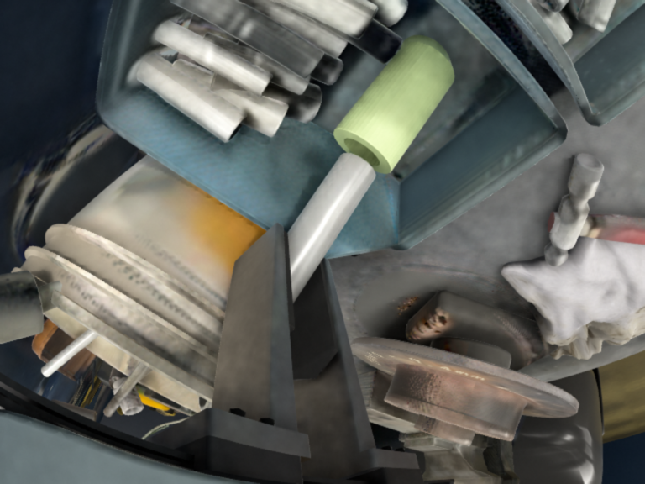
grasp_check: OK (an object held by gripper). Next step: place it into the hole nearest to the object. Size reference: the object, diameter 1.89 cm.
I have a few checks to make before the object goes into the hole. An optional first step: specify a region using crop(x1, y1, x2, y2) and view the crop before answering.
crop(230, 110, 430, 310)
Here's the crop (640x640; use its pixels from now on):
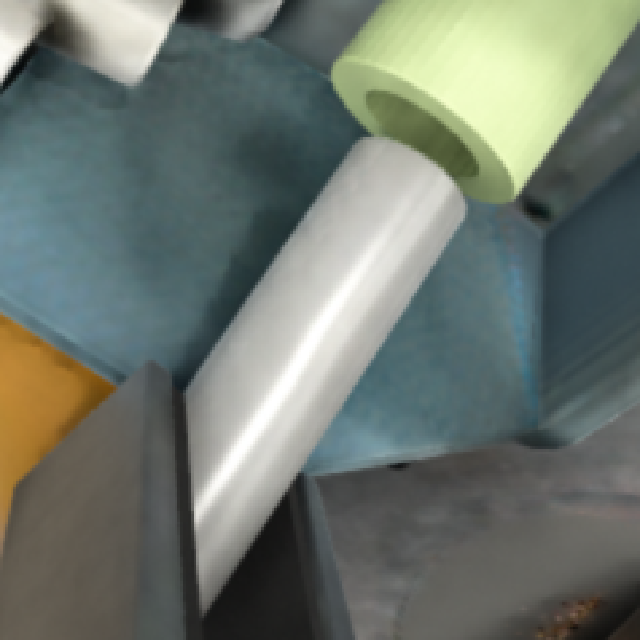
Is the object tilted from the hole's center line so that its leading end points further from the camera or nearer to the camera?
further
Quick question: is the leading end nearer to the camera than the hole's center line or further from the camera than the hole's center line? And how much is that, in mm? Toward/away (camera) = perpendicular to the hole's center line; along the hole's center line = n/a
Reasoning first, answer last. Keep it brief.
Leading end at (413, 175), hole at (421, 134)
Gap along the axis ≈ 5.3 mm
Pushed straight in, it lands at (433, 147)
Its miss has a component of 3.2 px further from the camera
Scale that way ≈ 2.1 px/mm
Offset = 3.2 / 2.1 = 1.5 mm
Answer: 1.5 mm further
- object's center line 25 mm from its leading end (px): (319, 314)
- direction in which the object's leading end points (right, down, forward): [0.54, -0.83, 0.13]
